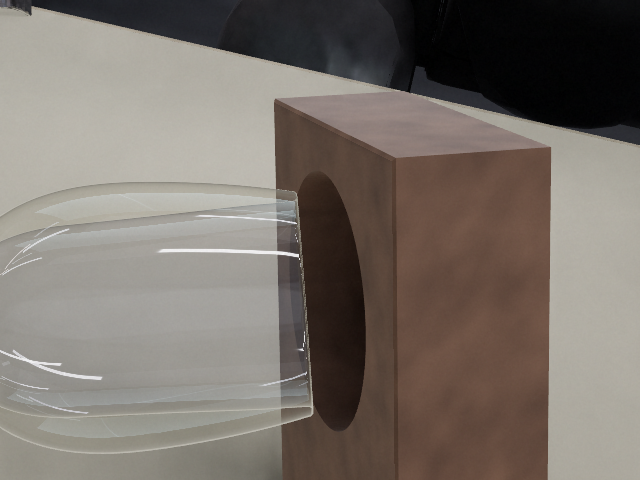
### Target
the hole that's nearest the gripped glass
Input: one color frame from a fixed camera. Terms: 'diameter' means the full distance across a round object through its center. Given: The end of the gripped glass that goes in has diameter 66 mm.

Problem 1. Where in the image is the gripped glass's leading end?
(305, 303)

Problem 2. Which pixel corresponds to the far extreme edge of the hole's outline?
(291, 304)

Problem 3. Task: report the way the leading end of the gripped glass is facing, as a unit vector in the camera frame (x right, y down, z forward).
[1.00, -0.08, 0.02]

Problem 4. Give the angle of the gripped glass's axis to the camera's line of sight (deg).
90

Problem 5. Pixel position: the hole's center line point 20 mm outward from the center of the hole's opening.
(252, 307)

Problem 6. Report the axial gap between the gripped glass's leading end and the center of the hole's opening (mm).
8.5

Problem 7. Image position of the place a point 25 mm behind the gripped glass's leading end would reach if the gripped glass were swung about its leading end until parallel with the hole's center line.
(211, 311)

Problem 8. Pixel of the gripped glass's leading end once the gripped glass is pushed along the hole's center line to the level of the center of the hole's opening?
(337, 300)

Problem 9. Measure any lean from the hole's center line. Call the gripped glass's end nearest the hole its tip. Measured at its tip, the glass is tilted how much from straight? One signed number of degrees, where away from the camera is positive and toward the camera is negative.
-15°

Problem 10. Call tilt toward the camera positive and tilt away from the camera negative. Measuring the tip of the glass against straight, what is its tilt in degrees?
+15°

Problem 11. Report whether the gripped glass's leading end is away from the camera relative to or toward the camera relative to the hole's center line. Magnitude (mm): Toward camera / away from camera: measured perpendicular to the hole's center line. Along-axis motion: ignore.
11.4 mm toward

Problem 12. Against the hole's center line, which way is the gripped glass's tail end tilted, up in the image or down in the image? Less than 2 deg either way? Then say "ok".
ok

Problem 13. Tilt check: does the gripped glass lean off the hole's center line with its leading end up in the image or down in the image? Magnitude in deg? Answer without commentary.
1 deg down

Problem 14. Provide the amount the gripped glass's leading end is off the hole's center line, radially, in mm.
11.4
